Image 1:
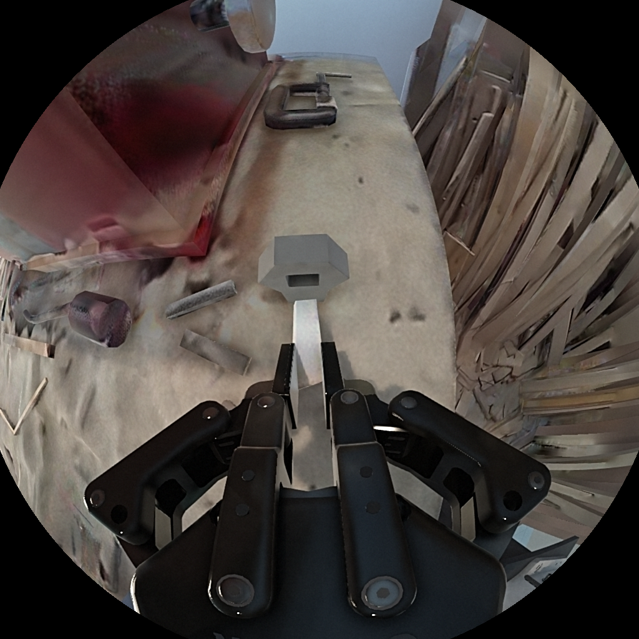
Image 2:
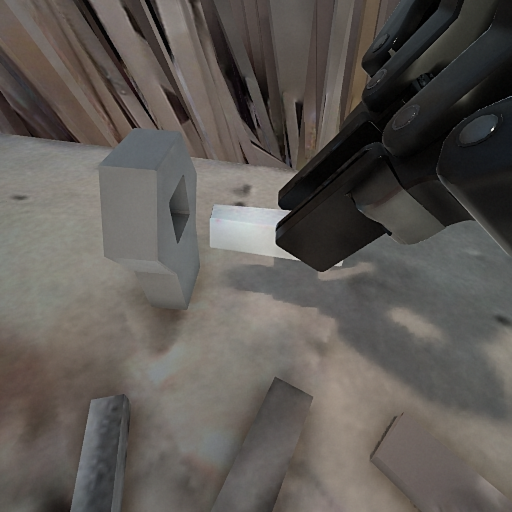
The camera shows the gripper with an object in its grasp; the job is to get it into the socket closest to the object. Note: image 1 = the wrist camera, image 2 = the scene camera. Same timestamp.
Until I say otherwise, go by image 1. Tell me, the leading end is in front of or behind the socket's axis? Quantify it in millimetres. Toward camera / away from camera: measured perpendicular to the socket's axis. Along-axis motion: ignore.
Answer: 5.8 mm behind

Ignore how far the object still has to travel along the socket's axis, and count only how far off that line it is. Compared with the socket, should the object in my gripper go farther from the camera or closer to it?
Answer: It should go closer to the camera.

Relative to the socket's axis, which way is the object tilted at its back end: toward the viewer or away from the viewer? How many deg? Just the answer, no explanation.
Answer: 2 deg away

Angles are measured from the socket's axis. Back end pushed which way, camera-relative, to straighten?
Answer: Toward the camera.

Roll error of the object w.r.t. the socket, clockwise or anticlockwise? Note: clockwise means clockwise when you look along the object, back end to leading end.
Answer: Clockwise

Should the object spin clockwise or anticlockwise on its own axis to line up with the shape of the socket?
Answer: Anticlockwise

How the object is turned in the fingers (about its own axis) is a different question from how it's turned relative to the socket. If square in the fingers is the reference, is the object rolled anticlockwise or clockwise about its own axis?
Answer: Clockwise
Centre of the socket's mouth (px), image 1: (303, 280)
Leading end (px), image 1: (304, 301)
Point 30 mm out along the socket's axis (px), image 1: (305, 339)
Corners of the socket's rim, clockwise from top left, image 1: (284, 275), (320, 273), (319, 285), (288, 287)
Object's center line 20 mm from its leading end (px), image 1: (306, 339)
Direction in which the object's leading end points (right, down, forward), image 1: [-0.06, -0.98, 0.17]
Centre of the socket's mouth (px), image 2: (180, 209)
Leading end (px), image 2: (210, 225)
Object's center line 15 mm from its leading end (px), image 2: (253, 230)
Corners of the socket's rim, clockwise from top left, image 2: (183, 172), (190, 214), (177, 245), (168, 202)
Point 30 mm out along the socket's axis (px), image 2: (271, 217)
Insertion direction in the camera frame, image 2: [-1.00, -0.09, 0.03]
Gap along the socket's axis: 9.5 mm
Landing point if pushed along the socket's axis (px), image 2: (183, 222)
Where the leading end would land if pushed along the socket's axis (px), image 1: (304, 284)

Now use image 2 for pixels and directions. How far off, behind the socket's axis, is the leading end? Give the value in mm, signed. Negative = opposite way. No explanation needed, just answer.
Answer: 3.7

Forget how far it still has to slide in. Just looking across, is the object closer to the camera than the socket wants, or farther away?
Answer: farther away
